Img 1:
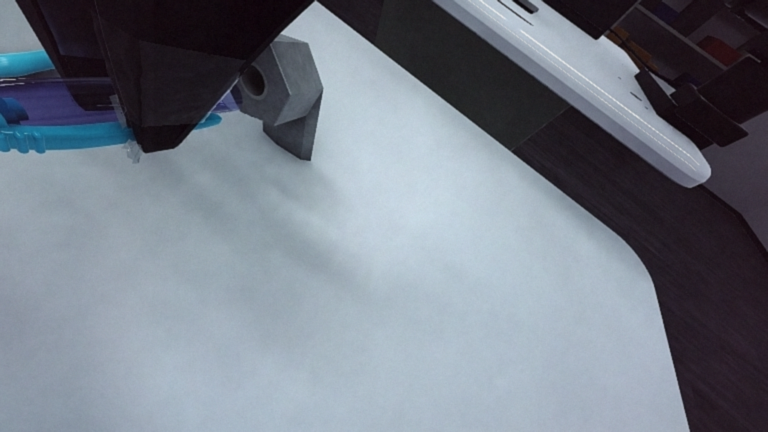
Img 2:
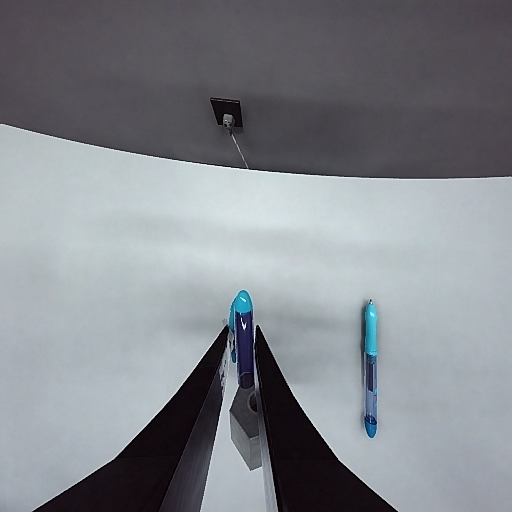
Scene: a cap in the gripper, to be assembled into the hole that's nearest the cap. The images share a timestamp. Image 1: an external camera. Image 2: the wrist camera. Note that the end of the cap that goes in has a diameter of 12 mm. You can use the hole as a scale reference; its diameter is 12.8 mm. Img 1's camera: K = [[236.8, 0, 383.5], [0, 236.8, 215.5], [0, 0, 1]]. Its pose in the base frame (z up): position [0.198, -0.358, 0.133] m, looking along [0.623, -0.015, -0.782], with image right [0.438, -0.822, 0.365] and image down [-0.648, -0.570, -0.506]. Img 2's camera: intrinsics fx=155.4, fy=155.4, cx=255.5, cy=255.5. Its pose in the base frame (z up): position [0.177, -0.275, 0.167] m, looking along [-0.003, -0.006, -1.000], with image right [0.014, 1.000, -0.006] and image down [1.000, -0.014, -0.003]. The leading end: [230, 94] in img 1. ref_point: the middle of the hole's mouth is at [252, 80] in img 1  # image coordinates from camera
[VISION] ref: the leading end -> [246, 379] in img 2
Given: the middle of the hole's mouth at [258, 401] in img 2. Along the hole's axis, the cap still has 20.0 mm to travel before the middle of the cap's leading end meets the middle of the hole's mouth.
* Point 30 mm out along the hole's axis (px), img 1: [188, 87]
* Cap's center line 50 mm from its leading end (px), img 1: [35, 107]
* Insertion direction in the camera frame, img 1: [0.35, -0.53, 0.77]
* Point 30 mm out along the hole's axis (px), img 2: [257, 366]
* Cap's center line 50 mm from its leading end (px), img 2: [244, 316]
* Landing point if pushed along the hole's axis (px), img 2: [247, 402]
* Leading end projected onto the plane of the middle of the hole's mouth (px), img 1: [267, 89]
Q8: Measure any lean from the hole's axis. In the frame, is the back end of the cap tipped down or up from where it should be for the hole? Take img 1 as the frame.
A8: up
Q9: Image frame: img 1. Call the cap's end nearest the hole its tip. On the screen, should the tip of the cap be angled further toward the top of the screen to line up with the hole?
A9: Yes
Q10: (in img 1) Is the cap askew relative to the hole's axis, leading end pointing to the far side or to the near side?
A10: Far side
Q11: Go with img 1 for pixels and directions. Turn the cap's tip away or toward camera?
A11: toward
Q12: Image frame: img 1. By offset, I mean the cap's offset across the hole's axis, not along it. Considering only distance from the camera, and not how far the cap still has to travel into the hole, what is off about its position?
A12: It is too close to the camera
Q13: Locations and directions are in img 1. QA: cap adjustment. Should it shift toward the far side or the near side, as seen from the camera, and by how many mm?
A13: Far side, 6.8 mm
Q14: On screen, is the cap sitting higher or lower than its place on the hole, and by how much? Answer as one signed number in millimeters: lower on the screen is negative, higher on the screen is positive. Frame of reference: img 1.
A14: -4.0 mm
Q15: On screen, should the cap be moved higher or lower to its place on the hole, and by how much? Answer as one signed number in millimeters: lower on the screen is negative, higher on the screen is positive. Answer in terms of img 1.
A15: +4.0 mm
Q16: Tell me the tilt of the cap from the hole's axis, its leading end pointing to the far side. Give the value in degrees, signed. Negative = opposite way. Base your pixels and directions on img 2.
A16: 4
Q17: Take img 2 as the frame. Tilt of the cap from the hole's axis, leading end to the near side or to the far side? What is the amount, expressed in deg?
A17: Far side, 4°
